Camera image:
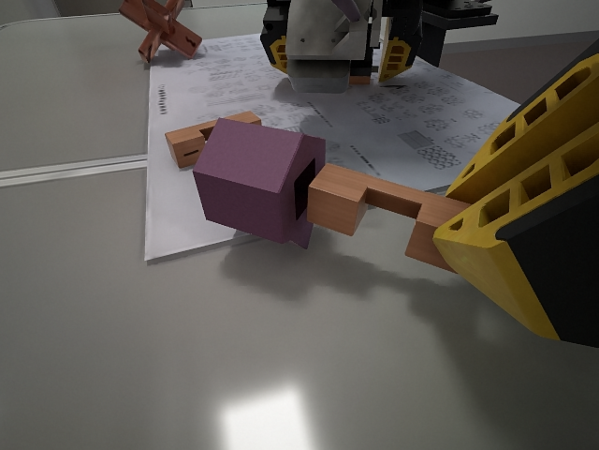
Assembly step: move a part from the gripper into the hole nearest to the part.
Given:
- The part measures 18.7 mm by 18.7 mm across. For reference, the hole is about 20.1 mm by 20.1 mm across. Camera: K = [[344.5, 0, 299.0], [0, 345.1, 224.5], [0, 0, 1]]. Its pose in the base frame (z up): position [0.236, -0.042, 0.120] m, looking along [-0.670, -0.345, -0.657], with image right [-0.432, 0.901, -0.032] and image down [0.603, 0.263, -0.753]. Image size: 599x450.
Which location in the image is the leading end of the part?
(316, 191)

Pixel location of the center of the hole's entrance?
(305, 189)

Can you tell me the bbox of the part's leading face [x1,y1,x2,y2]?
[305, 161, 326, 221]

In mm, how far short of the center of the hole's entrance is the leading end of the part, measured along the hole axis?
4.7 mm

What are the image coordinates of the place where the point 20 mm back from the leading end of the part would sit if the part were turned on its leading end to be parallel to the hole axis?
(362, 203)

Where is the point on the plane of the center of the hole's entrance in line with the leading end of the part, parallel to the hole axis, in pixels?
(306, 189)

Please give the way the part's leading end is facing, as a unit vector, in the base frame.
[-0.01, -1.00, 0.07]

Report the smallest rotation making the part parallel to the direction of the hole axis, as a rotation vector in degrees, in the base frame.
[4, 0, 1]

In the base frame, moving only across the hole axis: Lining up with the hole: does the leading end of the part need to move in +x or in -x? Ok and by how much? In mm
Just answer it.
+x, 0.4 mm

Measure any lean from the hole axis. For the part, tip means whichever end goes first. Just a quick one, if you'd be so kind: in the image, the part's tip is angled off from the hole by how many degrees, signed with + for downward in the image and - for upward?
-4°

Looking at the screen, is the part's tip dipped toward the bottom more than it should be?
No

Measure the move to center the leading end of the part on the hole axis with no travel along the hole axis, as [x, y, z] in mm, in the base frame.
[0.4, 0.0, 0.2]

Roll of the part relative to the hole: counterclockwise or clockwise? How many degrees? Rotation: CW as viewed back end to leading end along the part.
Counterclockwise, 1 deg
